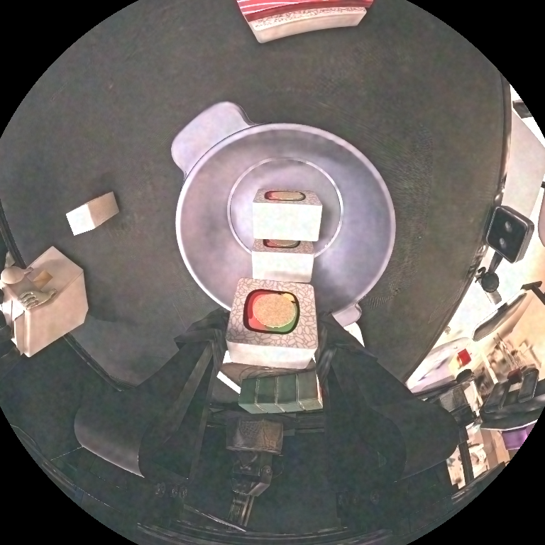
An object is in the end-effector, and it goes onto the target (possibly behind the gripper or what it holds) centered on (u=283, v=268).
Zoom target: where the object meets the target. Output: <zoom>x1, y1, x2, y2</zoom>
<zoom>180, 160, 380, 360</zoom>
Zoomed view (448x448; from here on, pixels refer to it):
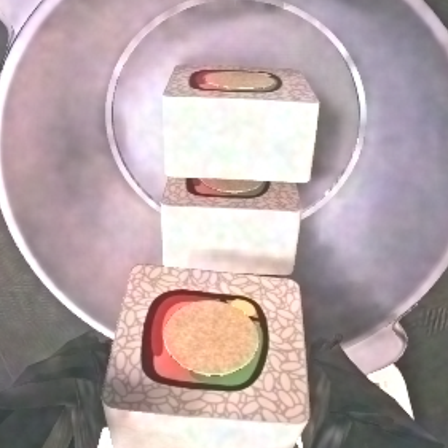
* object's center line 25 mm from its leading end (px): (211, 301)
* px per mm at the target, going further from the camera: 3.1
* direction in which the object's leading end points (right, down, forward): [0.07, -0.67, 0.74]

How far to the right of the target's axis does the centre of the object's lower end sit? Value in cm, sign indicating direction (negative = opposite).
-0.36

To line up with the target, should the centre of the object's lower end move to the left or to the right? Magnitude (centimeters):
0.36 cm right
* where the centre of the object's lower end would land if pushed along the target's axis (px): (218, 214)
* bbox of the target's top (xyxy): [163, 206, 301, 276]
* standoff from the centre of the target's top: 0.64 cm

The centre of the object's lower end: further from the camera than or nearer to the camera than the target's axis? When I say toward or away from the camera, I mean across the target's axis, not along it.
nearer

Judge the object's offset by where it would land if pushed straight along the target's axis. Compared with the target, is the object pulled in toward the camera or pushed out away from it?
Pulled in
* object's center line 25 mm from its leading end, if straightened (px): (213, 291)
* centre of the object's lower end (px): (217, 227)

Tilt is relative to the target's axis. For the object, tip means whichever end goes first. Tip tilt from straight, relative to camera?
7.0° toward the camera.

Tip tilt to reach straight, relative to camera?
7.0° away from the camera.
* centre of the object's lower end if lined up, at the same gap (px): (230, 256)
